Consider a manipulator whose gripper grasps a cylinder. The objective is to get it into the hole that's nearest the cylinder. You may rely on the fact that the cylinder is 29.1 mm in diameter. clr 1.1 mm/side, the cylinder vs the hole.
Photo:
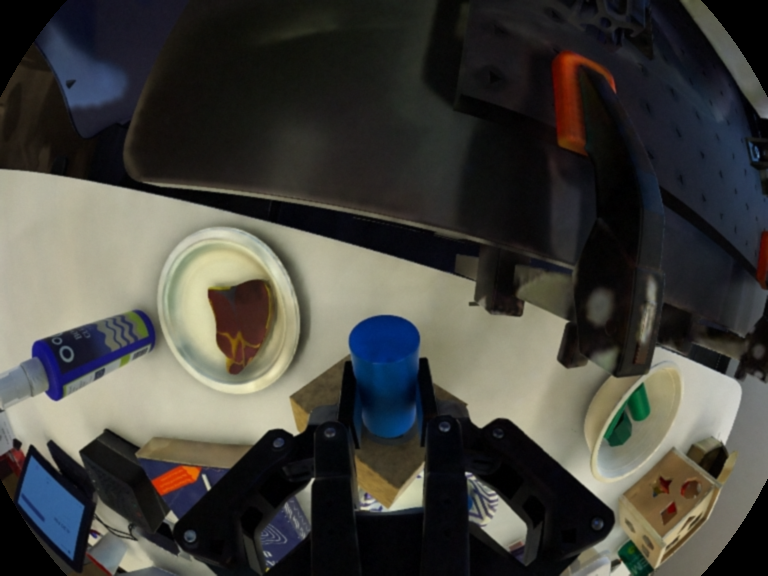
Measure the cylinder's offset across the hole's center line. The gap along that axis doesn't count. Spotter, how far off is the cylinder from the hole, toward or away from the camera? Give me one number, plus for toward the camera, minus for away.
+5.7 mm
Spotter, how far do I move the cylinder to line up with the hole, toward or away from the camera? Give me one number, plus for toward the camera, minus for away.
-5.7 mm
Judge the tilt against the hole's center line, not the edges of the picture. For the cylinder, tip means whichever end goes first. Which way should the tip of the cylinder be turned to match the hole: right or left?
Left
